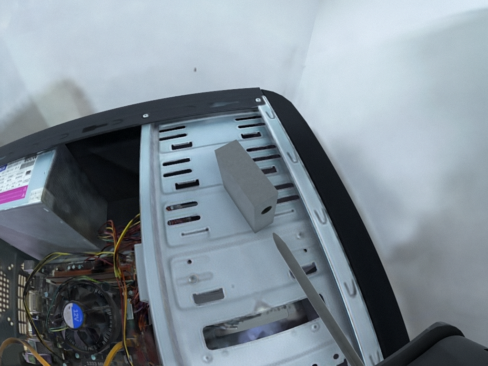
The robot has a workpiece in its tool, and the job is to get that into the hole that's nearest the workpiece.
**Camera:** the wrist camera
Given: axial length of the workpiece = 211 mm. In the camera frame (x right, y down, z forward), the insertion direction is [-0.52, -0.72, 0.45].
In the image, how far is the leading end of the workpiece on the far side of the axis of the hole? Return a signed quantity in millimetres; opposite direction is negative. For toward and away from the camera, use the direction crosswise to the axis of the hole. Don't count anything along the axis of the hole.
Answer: -5

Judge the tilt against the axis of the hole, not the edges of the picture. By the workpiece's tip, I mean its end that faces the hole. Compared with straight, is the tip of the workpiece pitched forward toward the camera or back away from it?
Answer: The tip is pitched back away from the camera.

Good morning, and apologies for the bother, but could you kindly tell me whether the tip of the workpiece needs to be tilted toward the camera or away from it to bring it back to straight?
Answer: Toward

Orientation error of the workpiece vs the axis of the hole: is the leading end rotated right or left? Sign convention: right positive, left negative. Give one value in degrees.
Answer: 2.6

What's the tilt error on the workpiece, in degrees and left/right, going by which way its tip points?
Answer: 2.6° right
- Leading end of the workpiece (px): [273, 233]
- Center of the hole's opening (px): [266, 210]
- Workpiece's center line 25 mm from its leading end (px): [297, 271]
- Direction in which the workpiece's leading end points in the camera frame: [-0.43, -0.67, 0.61]
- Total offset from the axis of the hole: 6 mm
